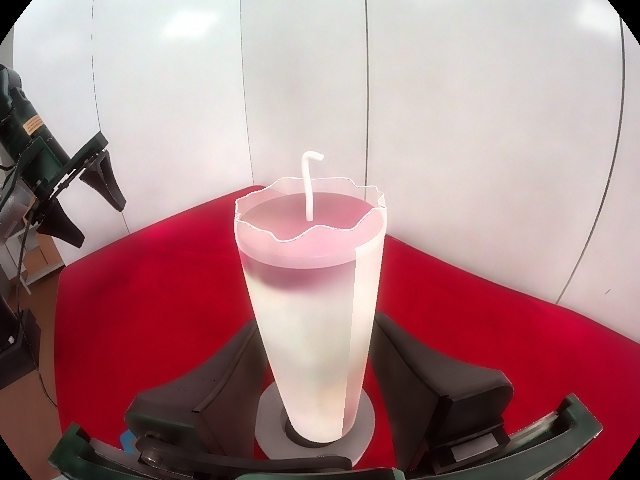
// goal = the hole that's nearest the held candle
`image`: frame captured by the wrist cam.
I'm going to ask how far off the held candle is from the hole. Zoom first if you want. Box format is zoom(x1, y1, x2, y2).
zoom(180, 200, 450, 470)
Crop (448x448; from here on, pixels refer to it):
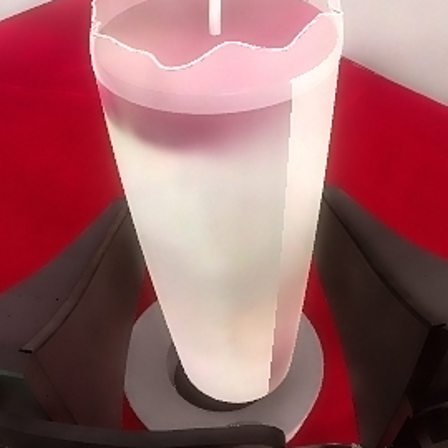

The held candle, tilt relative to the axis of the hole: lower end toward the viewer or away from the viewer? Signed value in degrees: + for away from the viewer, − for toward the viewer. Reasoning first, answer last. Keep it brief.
If it were straight, the held candle would be seen about 20° from end-on
It's seen about 22° from end-on
Its top leans 22 - 20 = 2° away from the viewer, so its lower end points toward the viewer
=> -2

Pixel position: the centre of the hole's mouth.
(221,361)

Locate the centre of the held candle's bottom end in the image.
(236,354)

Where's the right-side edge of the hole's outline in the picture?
(277,354)

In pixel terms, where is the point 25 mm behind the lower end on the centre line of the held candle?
(234,332)

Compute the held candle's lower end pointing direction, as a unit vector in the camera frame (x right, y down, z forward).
[0.03, 0.87, 0.50]

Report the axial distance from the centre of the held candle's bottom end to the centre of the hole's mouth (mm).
0.8 mm

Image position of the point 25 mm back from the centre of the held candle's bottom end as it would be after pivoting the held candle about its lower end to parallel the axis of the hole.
(235,334)

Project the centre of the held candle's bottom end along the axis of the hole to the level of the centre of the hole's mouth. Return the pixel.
(236,354)

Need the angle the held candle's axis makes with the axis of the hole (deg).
2°

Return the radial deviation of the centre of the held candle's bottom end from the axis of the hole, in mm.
7.3 mm
